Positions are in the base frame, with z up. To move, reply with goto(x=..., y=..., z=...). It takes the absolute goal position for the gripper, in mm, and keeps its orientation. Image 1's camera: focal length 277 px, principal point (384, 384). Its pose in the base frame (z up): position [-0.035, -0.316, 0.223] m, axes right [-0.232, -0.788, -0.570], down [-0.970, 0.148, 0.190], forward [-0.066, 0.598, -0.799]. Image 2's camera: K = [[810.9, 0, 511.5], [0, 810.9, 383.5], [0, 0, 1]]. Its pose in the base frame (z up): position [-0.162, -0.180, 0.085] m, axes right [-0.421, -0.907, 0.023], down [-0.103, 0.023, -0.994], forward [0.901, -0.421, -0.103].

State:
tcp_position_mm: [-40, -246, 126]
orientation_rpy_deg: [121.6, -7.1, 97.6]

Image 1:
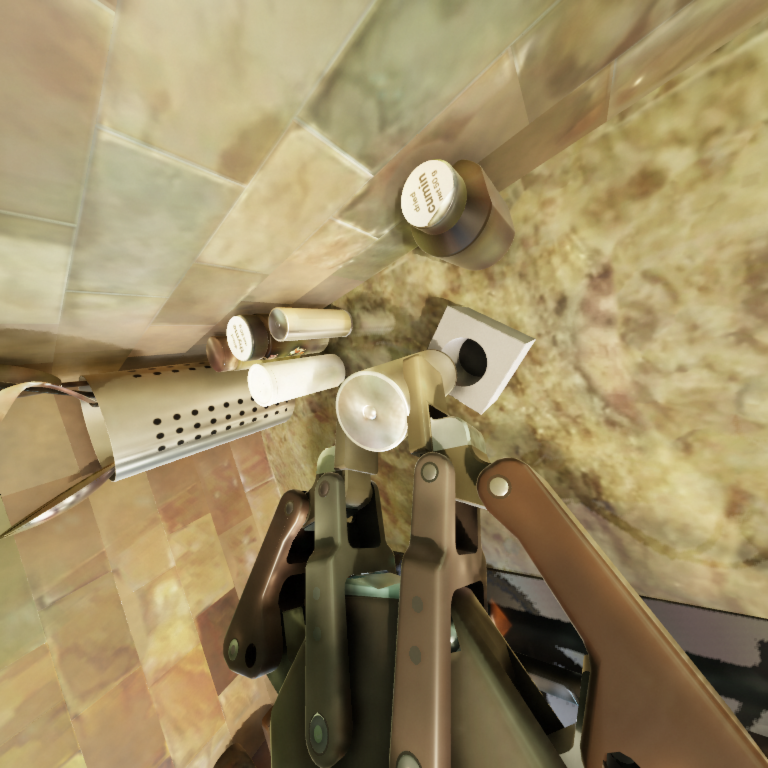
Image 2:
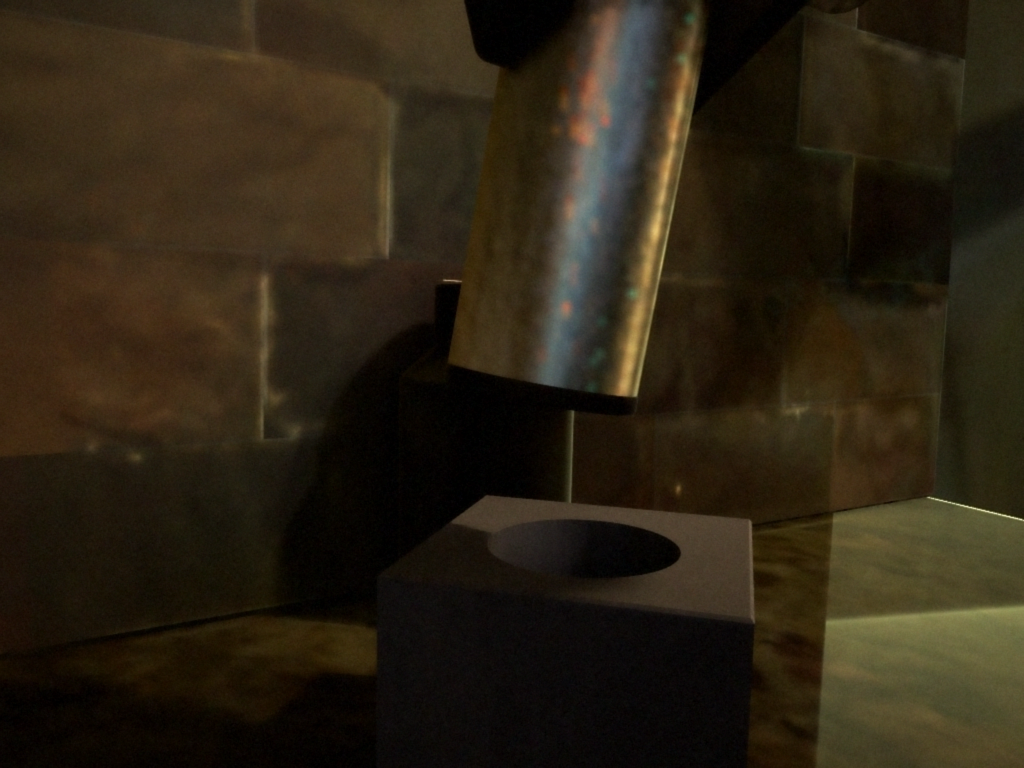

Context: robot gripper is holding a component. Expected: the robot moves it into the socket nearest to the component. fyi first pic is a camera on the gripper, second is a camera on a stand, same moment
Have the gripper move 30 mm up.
goto(x=-40, y=-246, z=156)
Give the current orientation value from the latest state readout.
[121.6, -7.1, 97.6]
